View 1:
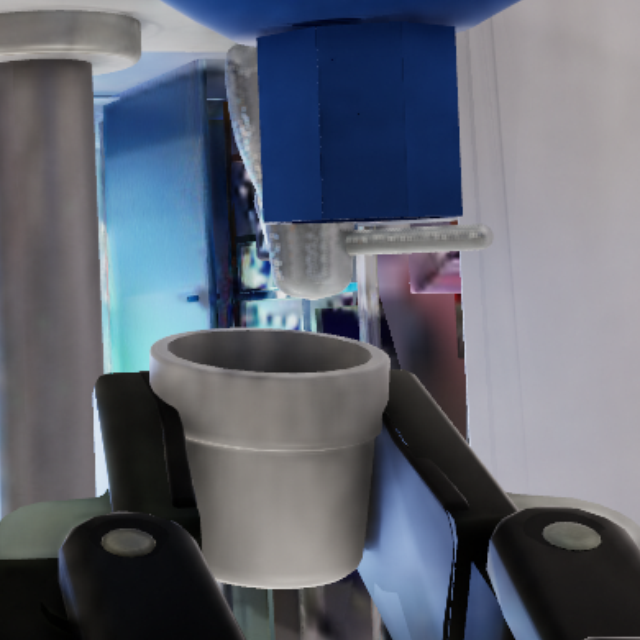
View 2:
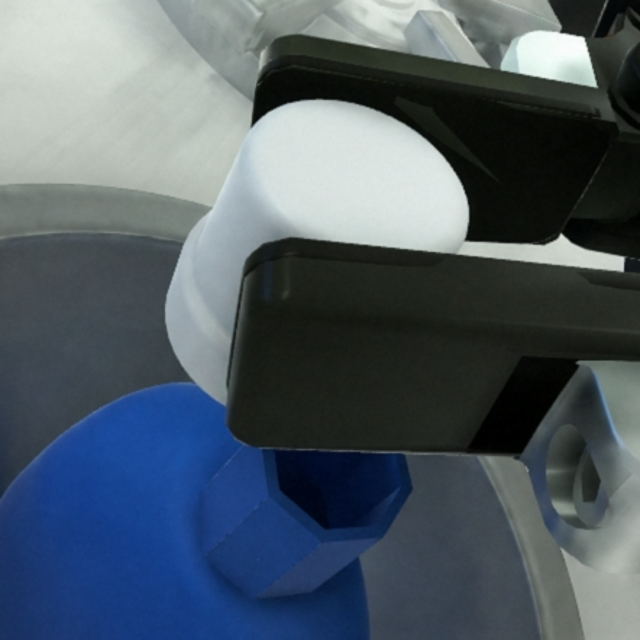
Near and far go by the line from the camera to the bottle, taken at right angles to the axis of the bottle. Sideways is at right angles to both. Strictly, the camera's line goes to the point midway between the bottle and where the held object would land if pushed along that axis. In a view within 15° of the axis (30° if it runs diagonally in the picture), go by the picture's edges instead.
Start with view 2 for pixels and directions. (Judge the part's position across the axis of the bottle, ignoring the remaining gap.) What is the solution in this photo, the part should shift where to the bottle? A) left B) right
B
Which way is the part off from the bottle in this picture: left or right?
left
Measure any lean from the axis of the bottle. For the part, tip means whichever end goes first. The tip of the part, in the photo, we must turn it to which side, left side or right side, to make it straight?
left
